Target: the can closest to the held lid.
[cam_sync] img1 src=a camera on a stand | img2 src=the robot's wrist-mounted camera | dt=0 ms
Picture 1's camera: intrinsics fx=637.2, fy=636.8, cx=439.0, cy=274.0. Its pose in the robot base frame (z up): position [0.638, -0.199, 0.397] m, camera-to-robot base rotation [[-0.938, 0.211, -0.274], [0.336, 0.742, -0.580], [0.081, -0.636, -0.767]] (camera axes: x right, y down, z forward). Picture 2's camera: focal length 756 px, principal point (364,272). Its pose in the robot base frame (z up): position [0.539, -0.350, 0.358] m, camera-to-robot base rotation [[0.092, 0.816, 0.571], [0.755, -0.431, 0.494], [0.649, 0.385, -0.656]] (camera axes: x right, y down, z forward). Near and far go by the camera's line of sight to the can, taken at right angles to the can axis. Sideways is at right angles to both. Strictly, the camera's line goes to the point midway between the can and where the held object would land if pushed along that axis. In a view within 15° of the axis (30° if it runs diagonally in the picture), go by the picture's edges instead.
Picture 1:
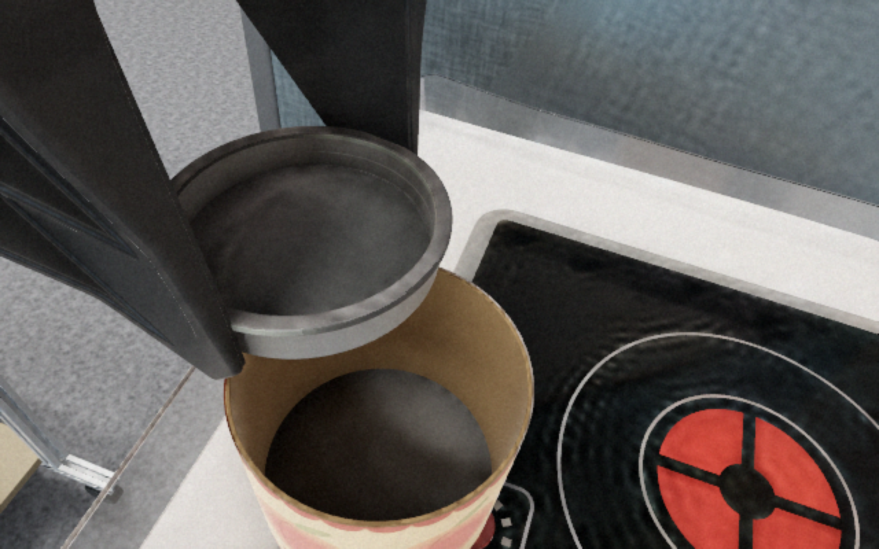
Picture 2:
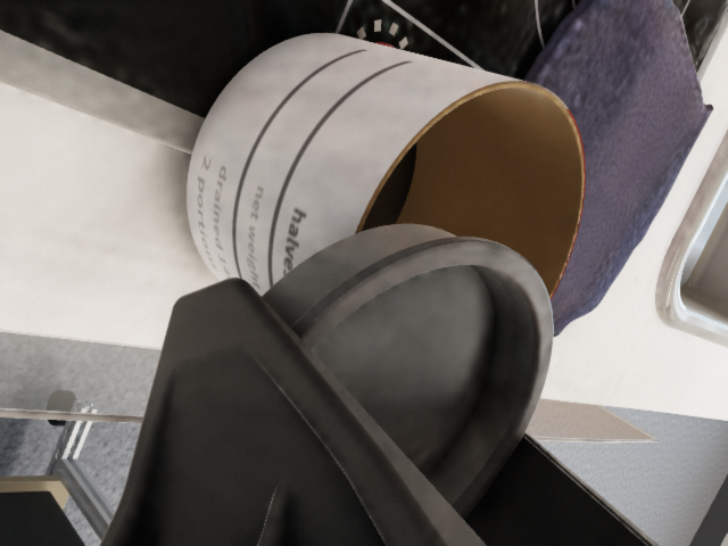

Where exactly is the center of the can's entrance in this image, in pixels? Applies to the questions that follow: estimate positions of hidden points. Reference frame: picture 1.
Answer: (382,372)

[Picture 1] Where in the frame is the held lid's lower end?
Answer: (308,252)

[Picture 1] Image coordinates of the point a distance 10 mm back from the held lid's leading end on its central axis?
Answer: (303,220)

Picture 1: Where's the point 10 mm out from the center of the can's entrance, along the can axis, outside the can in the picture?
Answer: (383,346)

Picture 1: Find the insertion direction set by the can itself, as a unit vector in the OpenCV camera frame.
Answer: [-0.08, 0.64, 0.77]

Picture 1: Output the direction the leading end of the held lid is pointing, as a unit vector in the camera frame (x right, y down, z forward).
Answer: [-0.04, 0.68, 0.73]

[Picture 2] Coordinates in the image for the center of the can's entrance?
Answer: (475,258)

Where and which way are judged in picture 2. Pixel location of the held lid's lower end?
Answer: (355,395)

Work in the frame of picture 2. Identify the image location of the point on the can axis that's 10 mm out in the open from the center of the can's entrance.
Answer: (518,279)

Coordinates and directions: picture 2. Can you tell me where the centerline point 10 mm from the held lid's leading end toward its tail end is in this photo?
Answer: (394,430)

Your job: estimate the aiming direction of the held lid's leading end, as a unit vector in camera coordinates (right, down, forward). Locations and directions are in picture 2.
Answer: [-0.60, -0.43, 0.67]

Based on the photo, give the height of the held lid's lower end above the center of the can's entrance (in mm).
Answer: 4.3 mm

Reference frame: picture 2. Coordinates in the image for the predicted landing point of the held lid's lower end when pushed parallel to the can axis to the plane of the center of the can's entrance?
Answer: (339,382)

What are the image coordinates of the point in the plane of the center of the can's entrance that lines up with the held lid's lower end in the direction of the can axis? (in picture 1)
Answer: (310,264)

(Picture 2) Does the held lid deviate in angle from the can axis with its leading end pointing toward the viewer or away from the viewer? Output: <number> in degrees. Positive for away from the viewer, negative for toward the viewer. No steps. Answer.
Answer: 1

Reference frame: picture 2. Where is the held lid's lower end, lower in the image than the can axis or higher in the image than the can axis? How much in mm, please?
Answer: Lower, 30.8 mm

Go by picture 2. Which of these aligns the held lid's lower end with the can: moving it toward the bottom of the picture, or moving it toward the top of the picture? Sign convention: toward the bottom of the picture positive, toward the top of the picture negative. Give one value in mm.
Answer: -30.8

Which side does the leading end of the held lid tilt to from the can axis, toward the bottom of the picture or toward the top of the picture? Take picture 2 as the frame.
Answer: Up

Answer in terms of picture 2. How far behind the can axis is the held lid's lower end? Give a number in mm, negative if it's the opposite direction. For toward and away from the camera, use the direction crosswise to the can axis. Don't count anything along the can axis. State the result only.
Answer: -14.9

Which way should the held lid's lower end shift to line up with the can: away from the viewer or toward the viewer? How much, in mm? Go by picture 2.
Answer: Away, 14.9 mm

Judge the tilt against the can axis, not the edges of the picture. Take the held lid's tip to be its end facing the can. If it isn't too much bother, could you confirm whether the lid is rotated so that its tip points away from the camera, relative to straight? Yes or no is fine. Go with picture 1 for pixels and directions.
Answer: No

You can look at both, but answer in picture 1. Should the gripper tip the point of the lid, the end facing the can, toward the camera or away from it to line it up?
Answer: Away from it
